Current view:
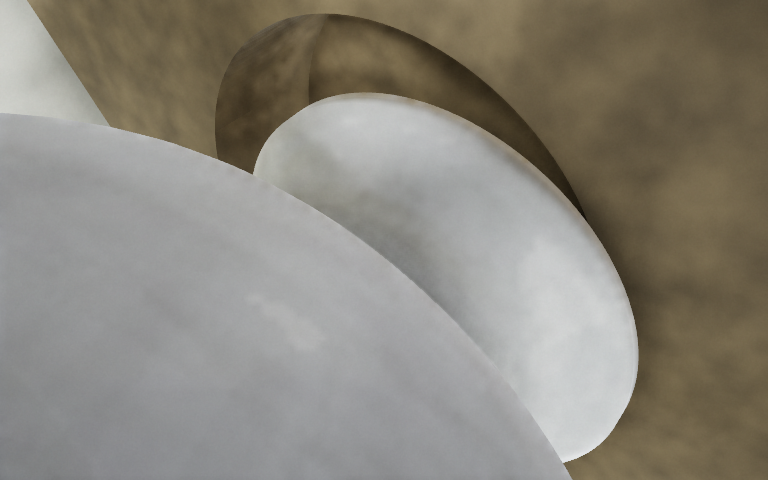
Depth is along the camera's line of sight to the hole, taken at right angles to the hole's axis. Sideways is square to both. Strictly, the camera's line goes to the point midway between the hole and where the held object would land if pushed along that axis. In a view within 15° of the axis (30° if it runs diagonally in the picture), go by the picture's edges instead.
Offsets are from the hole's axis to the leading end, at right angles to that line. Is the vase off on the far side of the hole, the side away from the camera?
No
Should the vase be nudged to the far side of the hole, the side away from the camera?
Yes
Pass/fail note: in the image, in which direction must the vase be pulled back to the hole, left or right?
Left
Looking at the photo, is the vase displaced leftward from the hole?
No
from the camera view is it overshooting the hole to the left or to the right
to the right
